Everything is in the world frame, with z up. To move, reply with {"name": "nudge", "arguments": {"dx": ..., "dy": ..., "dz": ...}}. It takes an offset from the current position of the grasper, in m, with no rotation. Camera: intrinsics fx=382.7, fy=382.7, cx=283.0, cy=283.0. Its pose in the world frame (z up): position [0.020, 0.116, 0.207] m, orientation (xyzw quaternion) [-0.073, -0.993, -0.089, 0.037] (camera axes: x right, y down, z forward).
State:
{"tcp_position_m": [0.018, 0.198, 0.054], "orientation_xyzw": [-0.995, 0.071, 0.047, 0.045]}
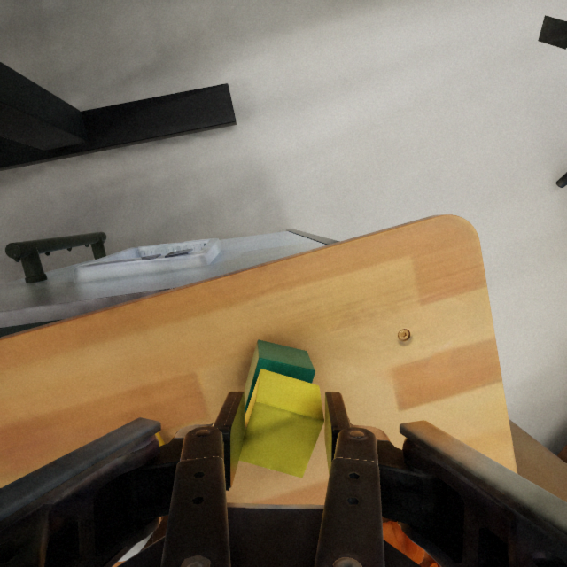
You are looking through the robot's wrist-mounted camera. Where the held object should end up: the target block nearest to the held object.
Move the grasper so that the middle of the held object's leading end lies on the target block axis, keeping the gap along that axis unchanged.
{"name": "nudge", "arguments": {"dx": 0.000, "dy": -0.003, "dz": 0.000}}

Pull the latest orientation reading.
[-0.995, 0.071, 0.047, 0.045]
